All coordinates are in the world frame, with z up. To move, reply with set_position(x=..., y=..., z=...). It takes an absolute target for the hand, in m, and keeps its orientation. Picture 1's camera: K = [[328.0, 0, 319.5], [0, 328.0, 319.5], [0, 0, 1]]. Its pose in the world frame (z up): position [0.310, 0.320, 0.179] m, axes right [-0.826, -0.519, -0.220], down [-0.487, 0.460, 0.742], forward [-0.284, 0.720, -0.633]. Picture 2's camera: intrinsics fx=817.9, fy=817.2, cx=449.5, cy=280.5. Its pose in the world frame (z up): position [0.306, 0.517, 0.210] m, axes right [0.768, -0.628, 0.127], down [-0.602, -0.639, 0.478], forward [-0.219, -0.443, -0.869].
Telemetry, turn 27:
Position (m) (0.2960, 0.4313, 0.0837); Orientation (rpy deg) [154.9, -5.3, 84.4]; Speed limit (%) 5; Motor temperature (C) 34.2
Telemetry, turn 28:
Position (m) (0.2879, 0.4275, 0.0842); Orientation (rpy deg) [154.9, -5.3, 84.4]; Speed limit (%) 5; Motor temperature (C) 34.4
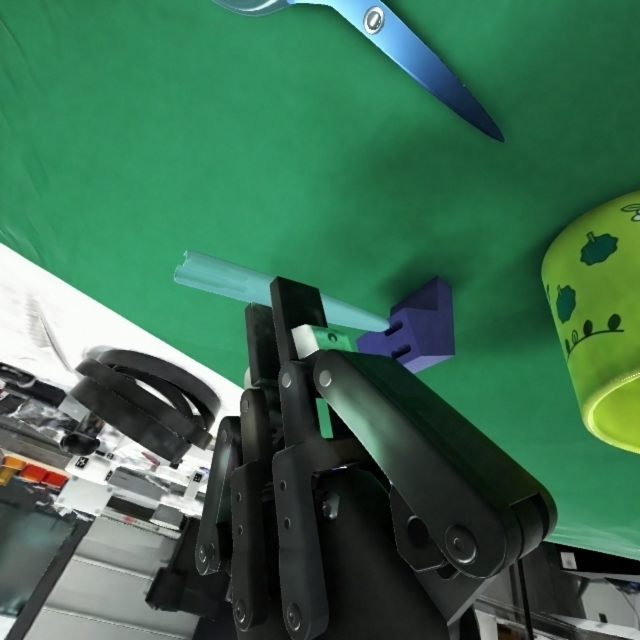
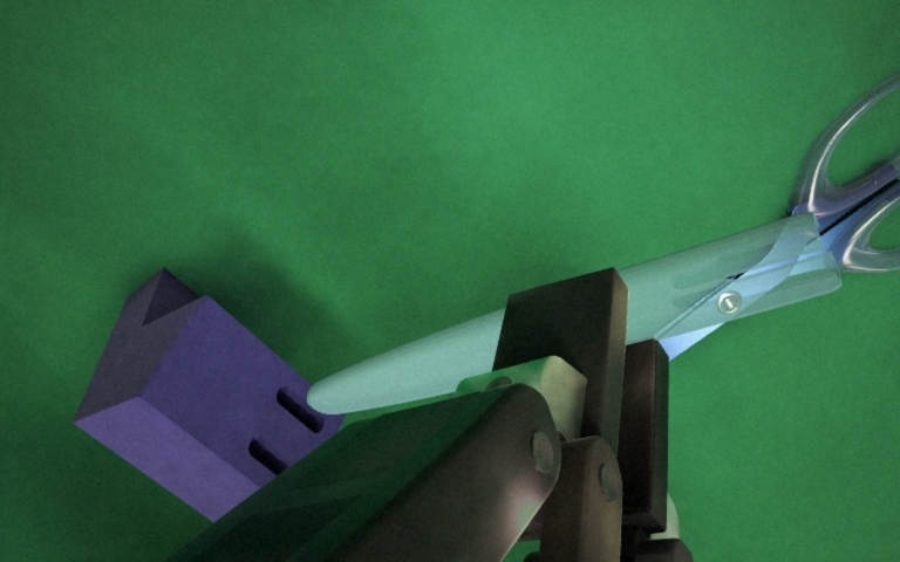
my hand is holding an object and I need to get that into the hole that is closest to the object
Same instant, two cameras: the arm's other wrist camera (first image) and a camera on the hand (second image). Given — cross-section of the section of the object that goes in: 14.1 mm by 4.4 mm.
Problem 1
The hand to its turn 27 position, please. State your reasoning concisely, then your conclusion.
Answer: Now at (0.2879, 0.4275, 0.0842)
Move by (0.0081, 0.0038, -0.0005)
x: 0.2879 + 0.0081 = 0.2960
y: 0.4275 + 0.0038 = 0.4313
z: 0.0842 - 0.0005 = 0.0837
=> set_position(x=0.2960, y=0.4313, z=0.0837)
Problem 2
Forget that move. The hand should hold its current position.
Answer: set_position(x=0.2879, y=0.4275, z=0.0842)
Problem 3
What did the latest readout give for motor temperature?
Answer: 34.4 C
